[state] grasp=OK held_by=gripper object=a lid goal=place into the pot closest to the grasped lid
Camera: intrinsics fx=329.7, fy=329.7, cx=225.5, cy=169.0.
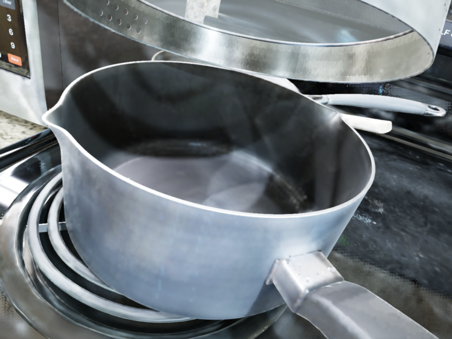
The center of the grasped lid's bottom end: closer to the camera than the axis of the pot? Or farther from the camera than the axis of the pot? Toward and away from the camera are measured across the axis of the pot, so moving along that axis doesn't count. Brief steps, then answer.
Leading end at (240, 46), pot at (224, 115)
Gap along the axis ≈ 48.0 mm
Pushed straight in, it lands at (223, 120)
Its miss has a component of 5.4 px closer to the camera
Scale that way ≈ 0.61 px/mm
Offset = 5.4 / 0.61 = 8.9 mm
So: closer
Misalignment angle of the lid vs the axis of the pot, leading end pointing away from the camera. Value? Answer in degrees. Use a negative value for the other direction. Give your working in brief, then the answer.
If it were straight, the lid would be seen about 78° from end-on
It's seen about 102° from end-on
Its tail end leans 102 - 78 = 24° farther from the camera, so its leading end points closer to the camera
So: -24
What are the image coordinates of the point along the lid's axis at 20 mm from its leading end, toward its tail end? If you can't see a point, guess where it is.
(247, 10)
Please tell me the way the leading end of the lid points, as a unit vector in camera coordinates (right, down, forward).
[-0.20, 0.97, 0.14]
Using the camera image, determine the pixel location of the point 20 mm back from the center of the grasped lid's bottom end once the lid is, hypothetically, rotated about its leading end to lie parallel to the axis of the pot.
(248, 9)
